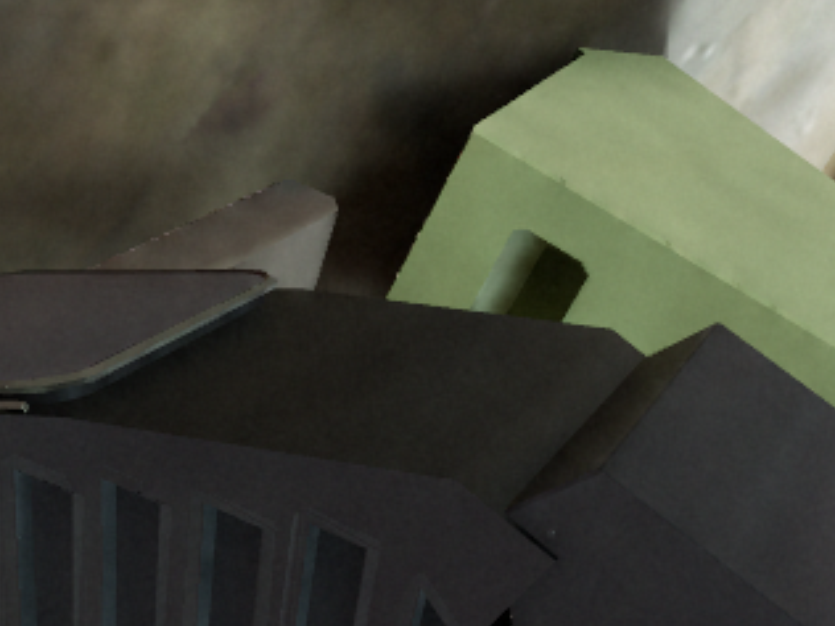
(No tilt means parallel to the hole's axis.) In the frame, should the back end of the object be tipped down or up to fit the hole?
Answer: down
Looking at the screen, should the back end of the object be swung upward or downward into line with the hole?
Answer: downward
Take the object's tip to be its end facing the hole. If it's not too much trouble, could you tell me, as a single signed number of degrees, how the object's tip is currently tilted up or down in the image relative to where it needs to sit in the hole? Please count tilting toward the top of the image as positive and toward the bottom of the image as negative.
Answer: -2°
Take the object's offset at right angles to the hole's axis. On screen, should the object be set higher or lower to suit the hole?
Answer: lower
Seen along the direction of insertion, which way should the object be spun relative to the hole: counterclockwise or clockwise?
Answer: It should be spun clockwise.
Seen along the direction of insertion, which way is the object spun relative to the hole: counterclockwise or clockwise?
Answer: It's spun counterclockwise.
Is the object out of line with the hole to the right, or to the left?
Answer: left
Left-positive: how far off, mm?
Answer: 20 mm
